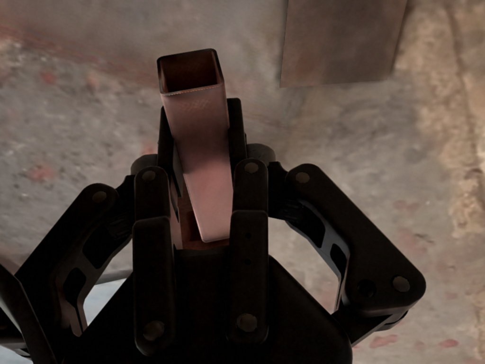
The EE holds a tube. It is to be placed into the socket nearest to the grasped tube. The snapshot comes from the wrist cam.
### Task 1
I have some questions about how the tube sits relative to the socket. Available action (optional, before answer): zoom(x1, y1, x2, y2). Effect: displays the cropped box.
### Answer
zoom(100, 80, 350, 330)
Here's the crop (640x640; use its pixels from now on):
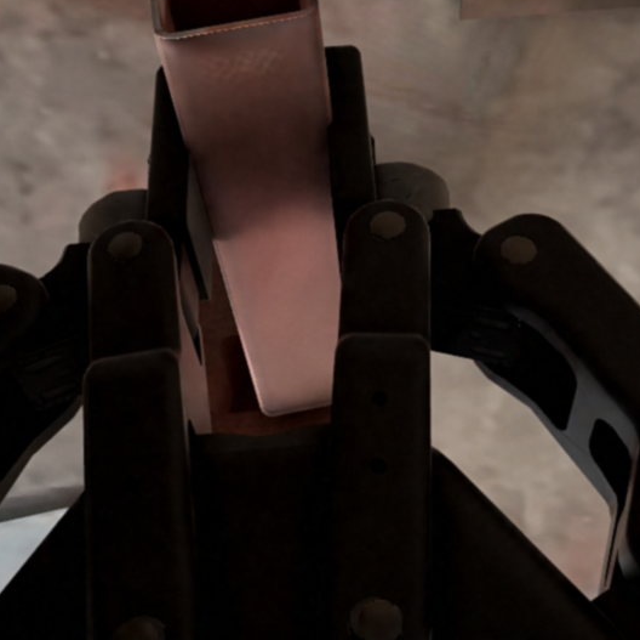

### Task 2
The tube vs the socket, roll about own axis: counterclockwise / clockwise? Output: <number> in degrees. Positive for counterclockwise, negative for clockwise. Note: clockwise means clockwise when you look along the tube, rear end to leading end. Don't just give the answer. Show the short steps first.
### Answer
Across its leading end, its midline runs from x=255, y=372 to x=356, y=352
Matched to the socket, that would run from x=254, y=365 to x=357, y=359
So it's rolled about 10° counterclockwise
So: 10

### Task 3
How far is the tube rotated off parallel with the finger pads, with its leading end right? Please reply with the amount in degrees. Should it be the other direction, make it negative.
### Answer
1

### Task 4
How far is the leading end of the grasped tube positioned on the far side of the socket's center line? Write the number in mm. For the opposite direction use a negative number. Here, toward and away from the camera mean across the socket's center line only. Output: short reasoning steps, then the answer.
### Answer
Leading end at x=306, y=362, socket at x=269, y=369
Gap along the axis ≈ 4.8 mm
Pushed straight in, it lands at x=309, y=377
Its miss has a component of 16.8 px closer to the camera
Scale that way ≈ 2.8 px/mm
Offset = 16.8 / 2.8 = 6.0 mm
So: -6.0

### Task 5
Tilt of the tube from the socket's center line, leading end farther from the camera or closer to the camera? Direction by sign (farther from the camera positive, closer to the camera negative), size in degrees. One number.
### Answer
16

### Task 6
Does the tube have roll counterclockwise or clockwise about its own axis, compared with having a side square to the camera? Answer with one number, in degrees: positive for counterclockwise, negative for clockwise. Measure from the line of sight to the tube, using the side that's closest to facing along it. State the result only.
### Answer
-1

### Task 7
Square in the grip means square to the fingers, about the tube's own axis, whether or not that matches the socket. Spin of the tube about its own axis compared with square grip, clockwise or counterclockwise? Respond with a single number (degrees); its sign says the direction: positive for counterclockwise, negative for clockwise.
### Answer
7

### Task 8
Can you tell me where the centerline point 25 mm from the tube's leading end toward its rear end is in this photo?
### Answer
x=293, y=299

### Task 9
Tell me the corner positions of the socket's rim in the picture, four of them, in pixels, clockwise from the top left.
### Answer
x=220, y=336, x=326, y=327, x=323, y=405, x=207, y=414

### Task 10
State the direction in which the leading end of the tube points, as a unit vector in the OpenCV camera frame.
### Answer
[0.06, 0.61, 0.79]

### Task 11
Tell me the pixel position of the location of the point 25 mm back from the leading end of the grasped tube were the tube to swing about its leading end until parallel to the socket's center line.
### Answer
x=290, y=277

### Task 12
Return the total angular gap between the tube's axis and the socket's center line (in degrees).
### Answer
16
